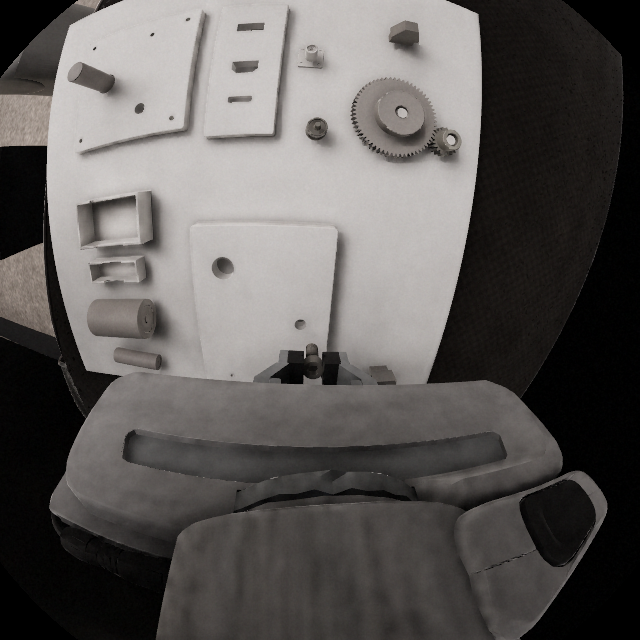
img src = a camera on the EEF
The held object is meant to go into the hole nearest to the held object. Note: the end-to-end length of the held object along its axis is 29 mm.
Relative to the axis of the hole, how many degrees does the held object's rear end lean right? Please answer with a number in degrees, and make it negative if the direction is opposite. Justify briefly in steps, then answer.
Leading end at (311, 348)
20 mm back along its center line: (312, 363)
If it were straight, that would be at (313, 365)
The difference has a component of 0.7 px left
At about 1.61 px/mm, that's 0.7 / 1.61 = 0.4 mm
Its rear end leans asin(0.4 / 20) = 1° that way, so its leading end points right
So: -1

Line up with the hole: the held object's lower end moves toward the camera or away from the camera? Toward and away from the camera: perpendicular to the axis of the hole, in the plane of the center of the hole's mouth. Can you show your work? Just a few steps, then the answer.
Leading end at (311, 348), hole at (300, 324)
Gap along the axis ≈ 30.4 mm
Pushed straight in, it lands at (310, 327)
Its miss has a component of 2.8 px away from the camera
Scale that way ≈ 1.14 px/mm
Offset = 2.8 / 1.14 = 2.5 mm
So: Toward

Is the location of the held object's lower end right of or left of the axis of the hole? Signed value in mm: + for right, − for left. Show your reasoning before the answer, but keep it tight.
Leading end at (311, 348), hole at (300, 324)
Gap along the axis ≈ 30.4 mm
Pushed straight in, it lands at (310, 327)
Its miss has a component of 9.4 px right
Scale that way ≈ 1.29 px/mm
Offset = 9.4 / 1.29 = 7.3 mm
So: 7.3

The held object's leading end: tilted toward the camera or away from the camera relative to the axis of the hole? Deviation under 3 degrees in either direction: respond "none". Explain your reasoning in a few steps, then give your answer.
If it were straight, the held object would be seen about 33° from end-on
It's seen about 28° from end-on
Its rear end leans 33 - 28 = 5° toward the camera, so its leading end points away from the camera
So: Away
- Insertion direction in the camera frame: [-0.07, -0.45, 0.89]
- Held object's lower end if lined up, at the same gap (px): (301, 345)
